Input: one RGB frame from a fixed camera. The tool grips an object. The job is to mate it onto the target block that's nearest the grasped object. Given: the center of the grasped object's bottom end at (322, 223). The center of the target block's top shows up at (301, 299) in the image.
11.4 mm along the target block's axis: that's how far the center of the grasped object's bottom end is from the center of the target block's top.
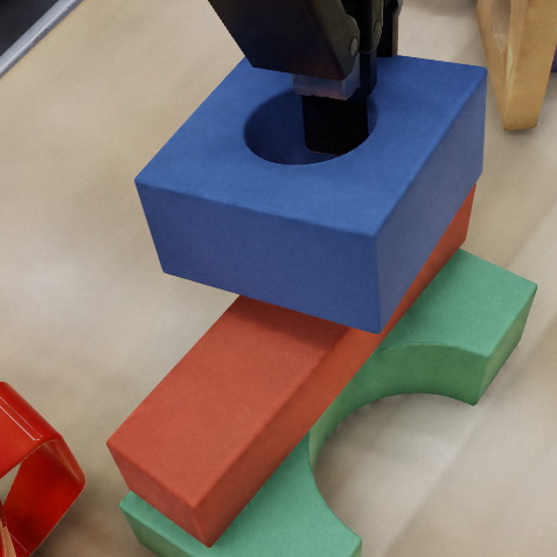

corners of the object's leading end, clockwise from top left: (276, 132), (484, 172), (379, 337), (161, 273)
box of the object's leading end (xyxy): [161, 132, 484, 337]
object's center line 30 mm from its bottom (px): (312, 142)
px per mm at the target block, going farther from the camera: 2.6
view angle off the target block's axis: 35 deg
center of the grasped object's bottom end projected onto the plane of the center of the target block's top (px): (322, 245)
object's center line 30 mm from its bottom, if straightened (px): (320, 155)
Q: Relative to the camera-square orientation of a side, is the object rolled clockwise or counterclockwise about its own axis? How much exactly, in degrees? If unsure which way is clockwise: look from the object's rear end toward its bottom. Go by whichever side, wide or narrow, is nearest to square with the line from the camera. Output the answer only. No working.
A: clockwise, 32 deg
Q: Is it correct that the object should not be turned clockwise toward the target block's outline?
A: No
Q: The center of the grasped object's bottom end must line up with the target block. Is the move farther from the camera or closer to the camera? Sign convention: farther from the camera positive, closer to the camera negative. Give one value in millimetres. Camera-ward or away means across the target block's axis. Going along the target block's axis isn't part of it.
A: -20.5
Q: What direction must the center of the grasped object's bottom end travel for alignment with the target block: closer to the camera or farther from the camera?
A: closer
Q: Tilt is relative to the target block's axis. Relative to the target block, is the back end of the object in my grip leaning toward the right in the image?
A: No
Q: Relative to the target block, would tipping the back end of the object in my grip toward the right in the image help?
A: Yes
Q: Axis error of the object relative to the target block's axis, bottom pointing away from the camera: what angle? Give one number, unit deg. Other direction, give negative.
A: -11
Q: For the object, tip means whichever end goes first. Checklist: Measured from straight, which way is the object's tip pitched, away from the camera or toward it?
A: The tip is pitched 11° toward the camera.
